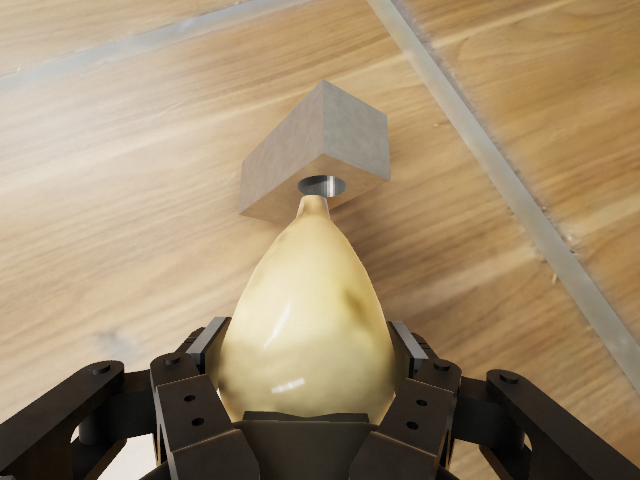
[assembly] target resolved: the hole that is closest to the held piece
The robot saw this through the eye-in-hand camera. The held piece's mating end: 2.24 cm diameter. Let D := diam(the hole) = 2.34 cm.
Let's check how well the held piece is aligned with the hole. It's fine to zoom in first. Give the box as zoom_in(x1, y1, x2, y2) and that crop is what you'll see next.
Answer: zoom_in(200, 110, 460, 370)
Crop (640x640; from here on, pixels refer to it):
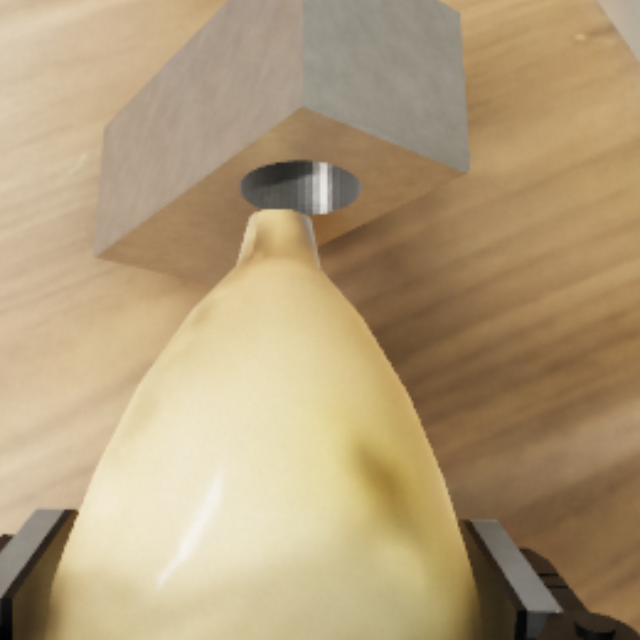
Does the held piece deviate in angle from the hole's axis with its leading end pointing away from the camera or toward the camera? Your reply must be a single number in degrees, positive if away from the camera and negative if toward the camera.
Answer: 0
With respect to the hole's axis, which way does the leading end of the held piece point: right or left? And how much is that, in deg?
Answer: right, 1°
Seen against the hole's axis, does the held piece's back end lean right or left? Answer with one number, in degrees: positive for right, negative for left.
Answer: -1
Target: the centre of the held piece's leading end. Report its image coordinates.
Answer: (280, 217)
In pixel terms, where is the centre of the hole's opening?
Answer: (300, 190)
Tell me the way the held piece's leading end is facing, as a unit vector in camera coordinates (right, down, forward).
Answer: [0.03, -0.96, 0.29]
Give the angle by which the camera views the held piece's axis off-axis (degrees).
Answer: 66°
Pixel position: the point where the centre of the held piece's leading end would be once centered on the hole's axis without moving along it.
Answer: (300, 214)
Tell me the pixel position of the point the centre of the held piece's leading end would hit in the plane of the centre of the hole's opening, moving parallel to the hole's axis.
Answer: (280, 193)
